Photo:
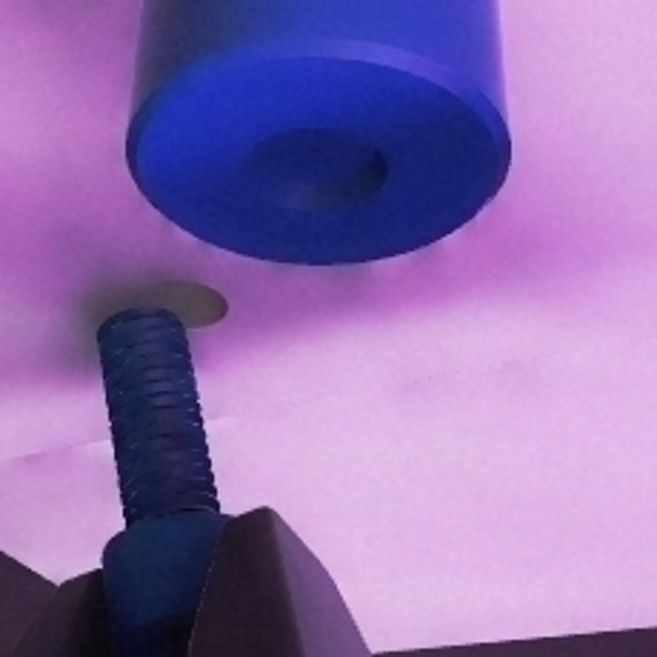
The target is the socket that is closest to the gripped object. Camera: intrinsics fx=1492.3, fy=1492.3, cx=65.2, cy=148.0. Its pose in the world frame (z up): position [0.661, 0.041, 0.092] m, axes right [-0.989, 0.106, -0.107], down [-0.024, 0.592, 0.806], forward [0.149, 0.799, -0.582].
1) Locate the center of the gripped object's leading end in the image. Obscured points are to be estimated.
(140, 330)
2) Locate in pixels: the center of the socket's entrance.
(179, 306)
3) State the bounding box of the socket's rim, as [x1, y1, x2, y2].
[133, 282, 226, 329]
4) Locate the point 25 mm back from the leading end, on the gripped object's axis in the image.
(187, 605)
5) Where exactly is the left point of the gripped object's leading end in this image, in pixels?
(95, 335)
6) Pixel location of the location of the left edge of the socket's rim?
(133, 302)
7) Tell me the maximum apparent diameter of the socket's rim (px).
93 px
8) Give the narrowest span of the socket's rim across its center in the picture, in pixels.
46 px
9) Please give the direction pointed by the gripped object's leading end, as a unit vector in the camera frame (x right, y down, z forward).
[-0.12, -0.78, 0.62]
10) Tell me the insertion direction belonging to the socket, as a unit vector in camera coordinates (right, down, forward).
[0.11, -0.81, 0.58]
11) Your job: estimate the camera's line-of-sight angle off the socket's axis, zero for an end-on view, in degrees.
60°
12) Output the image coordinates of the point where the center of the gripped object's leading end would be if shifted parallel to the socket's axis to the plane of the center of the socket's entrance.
(146, 260)
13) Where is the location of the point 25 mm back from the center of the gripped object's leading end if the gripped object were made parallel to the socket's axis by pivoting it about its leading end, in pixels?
(115, 610)
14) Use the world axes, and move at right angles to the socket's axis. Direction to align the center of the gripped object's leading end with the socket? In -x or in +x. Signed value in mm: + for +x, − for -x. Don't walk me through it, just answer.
-2.6
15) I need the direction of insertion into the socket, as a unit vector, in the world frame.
[0.00, 0.00, -1.00]
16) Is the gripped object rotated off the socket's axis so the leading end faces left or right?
left
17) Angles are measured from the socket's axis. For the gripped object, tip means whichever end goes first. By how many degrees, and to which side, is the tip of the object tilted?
13° to the left
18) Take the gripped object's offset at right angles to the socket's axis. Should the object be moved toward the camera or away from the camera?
away from the camera
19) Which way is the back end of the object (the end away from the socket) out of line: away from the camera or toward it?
Toward it
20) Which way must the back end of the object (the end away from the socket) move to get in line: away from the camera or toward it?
Away from the camera
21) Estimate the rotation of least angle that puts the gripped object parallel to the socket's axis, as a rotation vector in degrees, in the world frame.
[-1, 13, 0]
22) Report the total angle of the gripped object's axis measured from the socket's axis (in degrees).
13°
